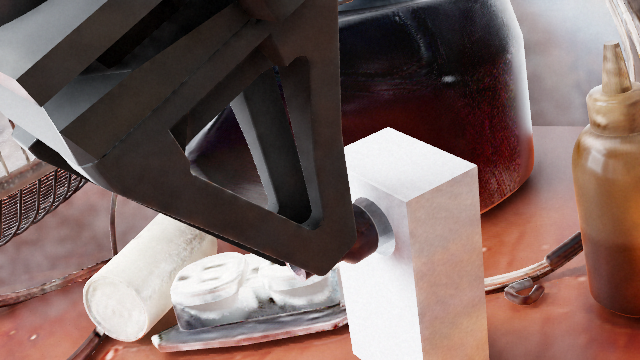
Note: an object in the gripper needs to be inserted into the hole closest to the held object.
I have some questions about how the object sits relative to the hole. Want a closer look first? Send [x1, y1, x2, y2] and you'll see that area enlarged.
[320, 150, 450, 280]
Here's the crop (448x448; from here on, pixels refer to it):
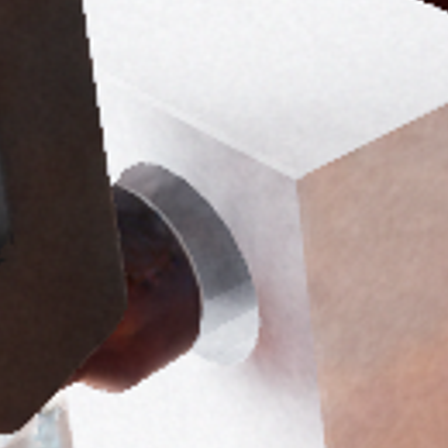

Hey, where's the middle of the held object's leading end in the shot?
(150, 260)

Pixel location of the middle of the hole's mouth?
(183, 263)

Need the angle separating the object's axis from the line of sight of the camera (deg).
63°

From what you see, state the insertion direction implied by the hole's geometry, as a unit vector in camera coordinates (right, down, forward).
[0.81, -0.38, 0.45]

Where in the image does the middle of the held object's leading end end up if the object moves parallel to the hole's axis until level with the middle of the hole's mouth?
(180, 244)

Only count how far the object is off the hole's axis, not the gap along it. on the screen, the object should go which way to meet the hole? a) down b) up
a

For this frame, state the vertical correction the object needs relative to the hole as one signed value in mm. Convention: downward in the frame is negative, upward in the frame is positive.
-1.5 mm

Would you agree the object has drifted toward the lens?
Yes

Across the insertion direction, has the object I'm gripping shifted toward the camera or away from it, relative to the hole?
It has shifted toward the camera.

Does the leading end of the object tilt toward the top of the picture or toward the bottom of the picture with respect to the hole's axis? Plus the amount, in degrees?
Up, 2°

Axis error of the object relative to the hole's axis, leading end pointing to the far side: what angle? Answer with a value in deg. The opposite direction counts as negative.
-1
